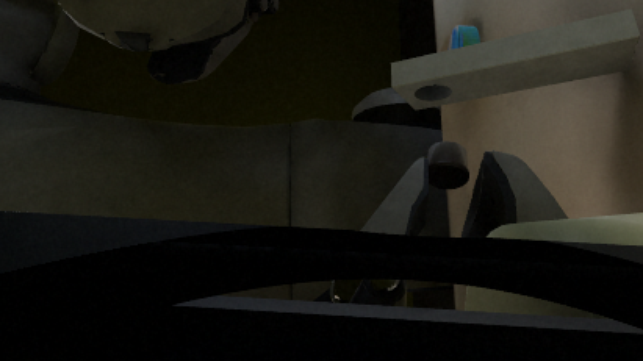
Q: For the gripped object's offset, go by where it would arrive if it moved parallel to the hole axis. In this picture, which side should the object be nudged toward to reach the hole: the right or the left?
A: It should be nudged toward the left.
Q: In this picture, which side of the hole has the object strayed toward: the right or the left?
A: It has strayed toward the right.
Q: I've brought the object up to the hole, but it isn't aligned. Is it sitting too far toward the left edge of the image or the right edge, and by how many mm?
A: The right edge, 3.7 mm
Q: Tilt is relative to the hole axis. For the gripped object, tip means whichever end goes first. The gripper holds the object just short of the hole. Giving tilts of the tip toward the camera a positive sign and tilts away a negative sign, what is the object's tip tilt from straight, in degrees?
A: -22°
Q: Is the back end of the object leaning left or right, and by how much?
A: Left, 6°
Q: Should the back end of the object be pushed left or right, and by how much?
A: Right, 6°
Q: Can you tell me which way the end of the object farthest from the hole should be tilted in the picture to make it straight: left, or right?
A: Right
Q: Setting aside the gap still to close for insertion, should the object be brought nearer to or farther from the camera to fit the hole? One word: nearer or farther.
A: farther
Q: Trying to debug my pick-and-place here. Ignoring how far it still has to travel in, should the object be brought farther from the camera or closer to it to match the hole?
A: Farther
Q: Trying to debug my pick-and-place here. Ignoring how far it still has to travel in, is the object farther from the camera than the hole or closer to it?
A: Closer
